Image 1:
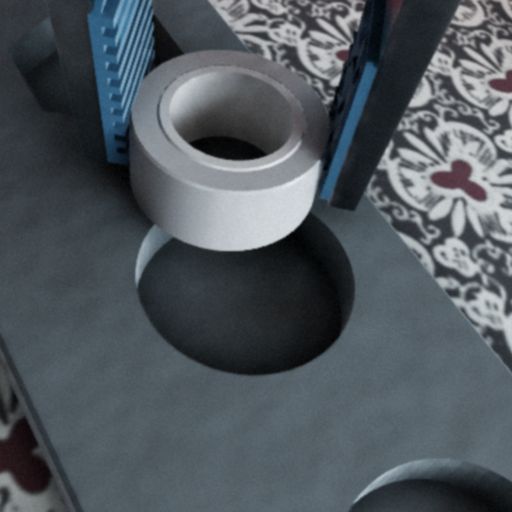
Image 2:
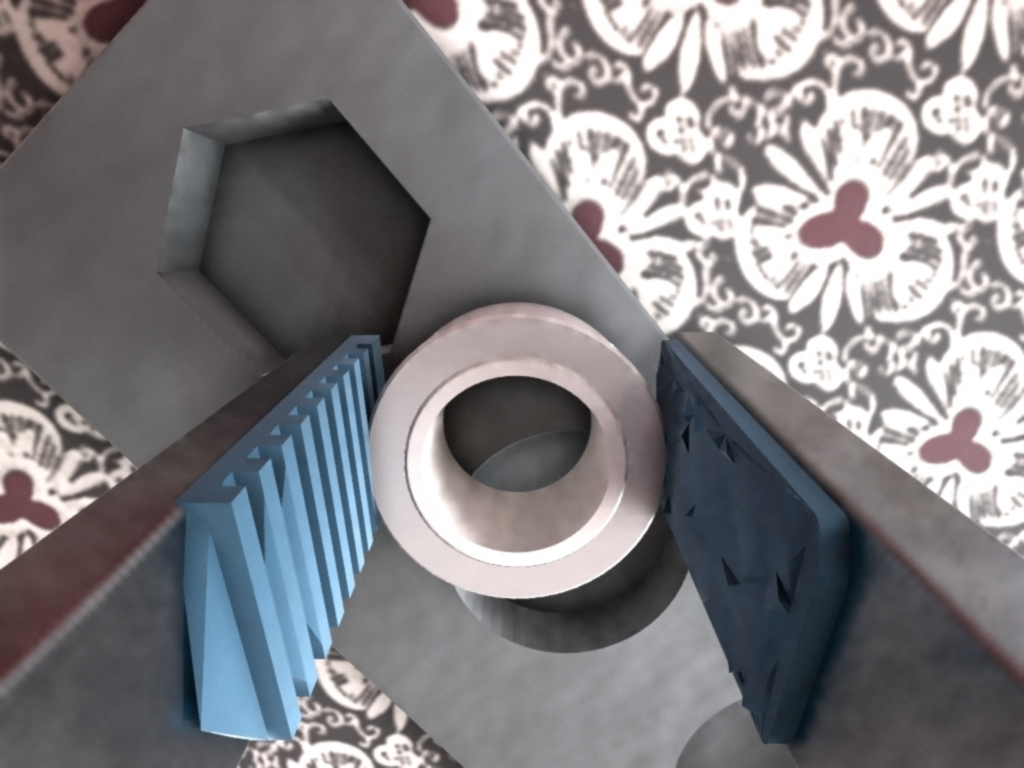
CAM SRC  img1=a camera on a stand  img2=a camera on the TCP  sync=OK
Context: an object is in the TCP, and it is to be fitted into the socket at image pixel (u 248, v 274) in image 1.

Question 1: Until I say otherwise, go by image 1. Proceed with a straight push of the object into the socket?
No. Move the object 8.7 mm right and 23.2 mm towards the camera. Then guide it straight in.
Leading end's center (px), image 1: (224, 177)
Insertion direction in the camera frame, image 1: [-0.19, 0.58, 0.79]
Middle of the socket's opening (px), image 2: (569, 547)
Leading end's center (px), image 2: (517, 423)
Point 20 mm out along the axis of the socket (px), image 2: (585, 625)
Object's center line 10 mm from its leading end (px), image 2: (516, 444)
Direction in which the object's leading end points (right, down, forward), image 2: [0.02, -0.23, 0.97]
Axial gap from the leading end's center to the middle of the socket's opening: 0.5 mm
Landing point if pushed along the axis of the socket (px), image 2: (517, 422)
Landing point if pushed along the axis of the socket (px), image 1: (224, 179)

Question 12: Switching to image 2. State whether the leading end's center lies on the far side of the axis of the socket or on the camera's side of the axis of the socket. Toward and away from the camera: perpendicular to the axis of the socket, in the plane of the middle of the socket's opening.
Camera's side

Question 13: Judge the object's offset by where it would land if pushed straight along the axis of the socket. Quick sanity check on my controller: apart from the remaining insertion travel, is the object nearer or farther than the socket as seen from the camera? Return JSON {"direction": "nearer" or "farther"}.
{"direction": "nearer"}
